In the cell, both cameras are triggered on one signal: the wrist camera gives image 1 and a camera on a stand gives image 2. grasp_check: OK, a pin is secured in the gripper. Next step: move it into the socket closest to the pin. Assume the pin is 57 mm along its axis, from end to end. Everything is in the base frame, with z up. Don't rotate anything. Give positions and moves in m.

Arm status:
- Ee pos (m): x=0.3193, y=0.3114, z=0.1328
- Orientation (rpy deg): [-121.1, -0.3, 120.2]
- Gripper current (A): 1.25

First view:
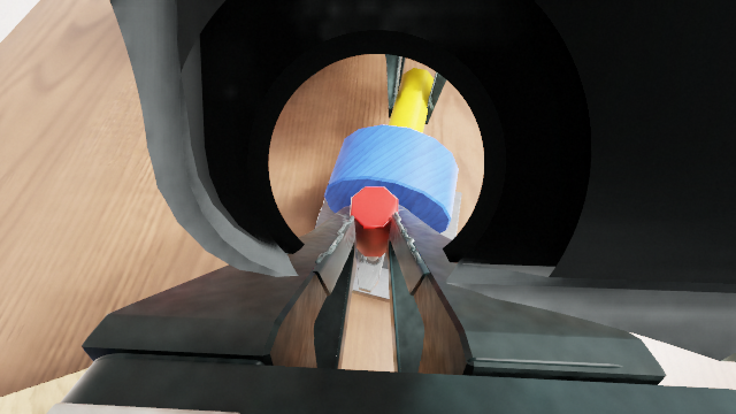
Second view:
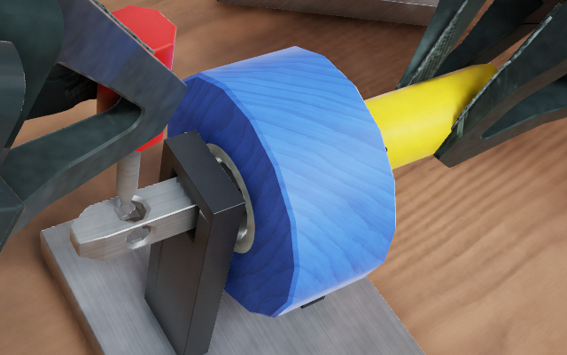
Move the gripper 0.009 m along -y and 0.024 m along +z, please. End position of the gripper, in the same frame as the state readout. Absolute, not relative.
x=0.3193, y=0.3024, z=0.1568
